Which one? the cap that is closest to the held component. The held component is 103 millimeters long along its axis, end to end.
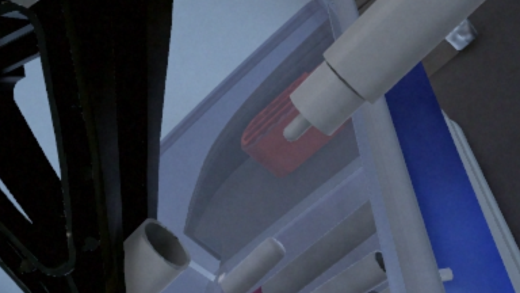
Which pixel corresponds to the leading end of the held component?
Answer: (285, 138)
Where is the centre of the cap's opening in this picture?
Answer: (165, 243)
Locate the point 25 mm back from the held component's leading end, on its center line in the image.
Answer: (389, 38)
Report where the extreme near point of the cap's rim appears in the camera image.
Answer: (157, 252)
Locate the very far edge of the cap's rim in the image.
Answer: (174, 236)
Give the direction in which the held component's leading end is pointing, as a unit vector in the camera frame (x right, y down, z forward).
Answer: [-0.64, 0.66, 0.39]
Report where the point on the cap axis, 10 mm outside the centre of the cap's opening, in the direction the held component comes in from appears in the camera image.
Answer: (199, 211)
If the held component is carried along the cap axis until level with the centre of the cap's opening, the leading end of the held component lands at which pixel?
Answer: (173, 247)
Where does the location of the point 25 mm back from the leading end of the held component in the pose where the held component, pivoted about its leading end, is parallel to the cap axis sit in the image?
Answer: (389, 38)
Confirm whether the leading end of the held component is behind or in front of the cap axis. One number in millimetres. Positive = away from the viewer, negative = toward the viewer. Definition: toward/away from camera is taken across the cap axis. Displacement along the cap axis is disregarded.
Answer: 1.5
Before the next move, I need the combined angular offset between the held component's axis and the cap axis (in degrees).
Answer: 1.1 deg
